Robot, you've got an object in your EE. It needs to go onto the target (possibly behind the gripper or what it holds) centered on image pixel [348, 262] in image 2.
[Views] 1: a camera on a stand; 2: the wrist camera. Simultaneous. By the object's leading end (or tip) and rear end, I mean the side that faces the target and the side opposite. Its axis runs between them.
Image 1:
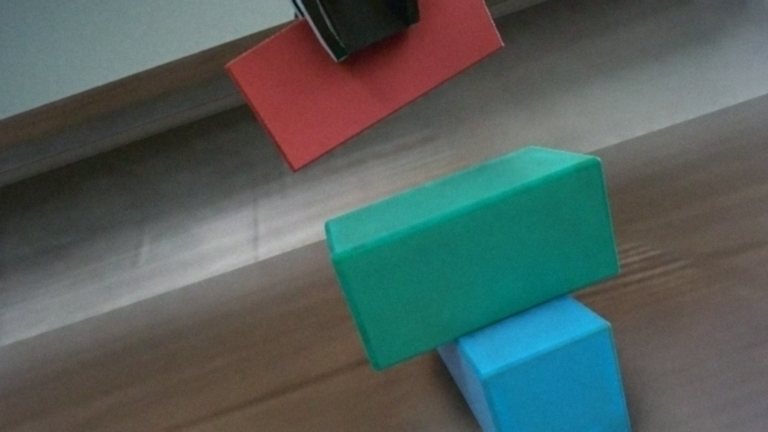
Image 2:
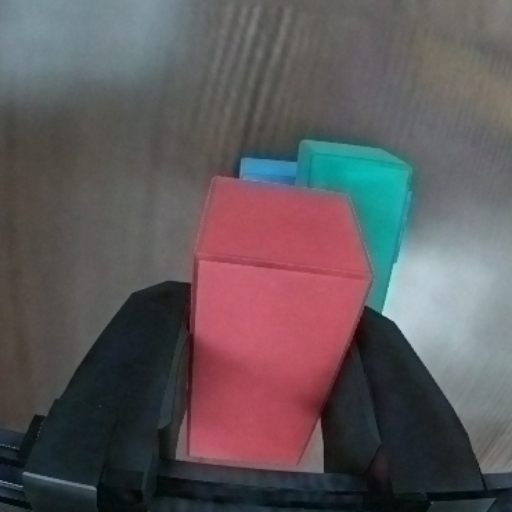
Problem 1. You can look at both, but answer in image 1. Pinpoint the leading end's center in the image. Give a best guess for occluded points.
(390, 110)
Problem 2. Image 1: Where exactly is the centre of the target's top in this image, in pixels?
(447, 191)
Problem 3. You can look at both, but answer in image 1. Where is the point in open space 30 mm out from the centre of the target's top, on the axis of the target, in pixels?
(410, 62)
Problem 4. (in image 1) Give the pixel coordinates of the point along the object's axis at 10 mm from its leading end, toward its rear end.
(372, 77)
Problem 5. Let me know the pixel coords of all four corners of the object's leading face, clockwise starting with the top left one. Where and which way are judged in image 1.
(300, 160), (467, 59), (505, 45), (293, 173)
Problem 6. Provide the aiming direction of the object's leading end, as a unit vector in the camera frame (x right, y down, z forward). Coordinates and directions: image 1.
[0.50, 0.82, 0.27]
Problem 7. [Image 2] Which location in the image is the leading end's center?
(261, 295)
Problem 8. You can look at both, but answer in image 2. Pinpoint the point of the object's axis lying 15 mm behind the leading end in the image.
(260, 339)
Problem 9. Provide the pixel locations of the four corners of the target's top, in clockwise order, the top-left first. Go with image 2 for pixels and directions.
(311, 152), (415, 166), (374, 350), (285, 346)
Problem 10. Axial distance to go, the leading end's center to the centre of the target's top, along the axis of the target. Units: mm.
20 mm
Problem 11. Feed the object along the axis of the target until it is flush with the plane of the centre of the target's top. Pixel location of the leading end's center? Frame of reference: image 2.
(258, 262)
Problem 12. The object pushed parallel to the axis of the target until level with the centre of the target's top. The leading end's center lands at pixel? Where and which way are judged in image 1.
(411, 177)
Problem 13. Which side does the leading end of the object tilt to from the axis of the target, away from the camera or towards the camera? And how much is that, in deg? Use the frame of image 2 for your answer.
10° towards
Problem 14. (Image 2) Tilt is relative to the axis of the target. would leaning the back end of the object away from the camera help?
no
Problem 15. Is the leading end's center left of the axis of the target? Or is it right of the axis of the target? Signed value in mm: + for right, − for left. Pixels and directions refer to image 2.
-25
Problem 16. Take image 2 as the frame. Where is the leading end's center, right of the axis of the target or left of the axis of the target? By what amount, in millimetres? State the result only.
25 mm left
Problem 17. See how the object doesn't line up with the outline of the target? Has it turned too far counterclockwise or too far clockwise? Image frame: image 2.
clockwise
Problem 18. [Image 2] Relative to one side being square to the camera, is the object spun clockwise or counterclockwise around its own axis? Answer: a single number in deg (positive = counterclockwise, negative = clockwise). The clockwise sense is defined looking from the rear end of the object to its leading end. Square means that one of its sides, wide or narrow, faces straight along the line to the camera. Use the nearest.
-7
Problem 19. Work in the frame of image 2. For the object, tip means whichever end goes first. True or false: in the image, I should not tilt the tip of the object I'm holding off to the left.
False
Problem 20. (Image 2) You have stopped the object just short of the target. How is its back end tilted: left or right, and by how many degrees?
Left, 6°
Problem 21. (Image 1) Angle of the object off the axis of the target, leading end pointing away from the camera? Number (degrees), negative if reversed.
1
